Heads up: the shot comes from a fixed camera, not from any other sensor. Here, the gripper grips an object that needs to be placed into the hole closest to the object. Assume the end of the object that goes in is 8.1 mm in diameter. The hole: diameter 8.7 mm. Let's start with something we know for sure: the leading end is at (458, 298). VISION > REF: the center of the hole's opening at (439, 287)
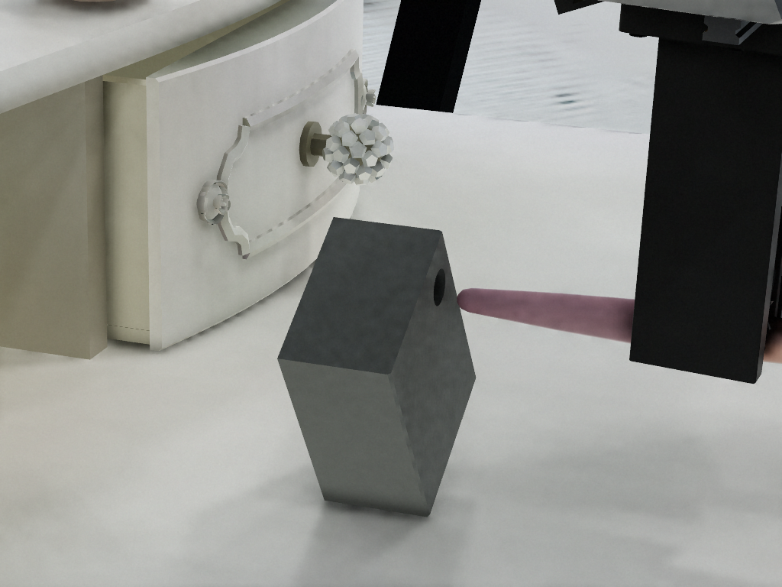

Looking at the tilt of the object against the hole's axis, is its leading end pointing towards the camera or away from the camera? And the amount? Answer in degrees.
Away, 1°
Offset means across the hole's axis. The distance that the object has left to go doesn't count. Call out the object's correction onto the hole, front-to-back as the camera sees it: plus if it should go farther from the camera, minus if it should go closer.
-7 mm
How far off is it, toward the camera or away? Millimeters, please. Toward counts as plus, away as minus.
-7 mm
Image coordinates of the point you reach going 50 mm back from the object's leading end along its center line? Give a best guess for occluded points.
(667, 325)
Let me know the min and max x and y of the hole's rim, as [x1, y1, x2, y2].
[433, 268, 445, 306]
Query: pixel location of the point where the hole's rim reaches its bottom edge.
(436, 306)
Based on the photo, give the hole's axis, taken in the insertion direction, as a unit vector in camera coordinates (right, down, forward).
[-0.94, -0.13, 0.31]
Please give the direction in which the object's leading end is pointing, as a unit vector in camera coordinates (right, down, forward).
[-0.94, -0.12, 0.33]
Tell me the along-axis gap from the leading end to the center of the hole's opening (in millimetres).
3 mm
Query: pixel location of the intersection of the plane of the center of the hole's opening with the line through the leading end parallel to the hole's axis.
(446, 296)
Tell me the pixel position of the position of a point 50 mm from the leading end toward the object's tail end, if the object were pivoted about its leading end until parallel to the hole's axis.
(668, 326)
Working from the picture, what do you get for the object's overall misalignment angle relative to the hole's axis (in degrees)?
1°
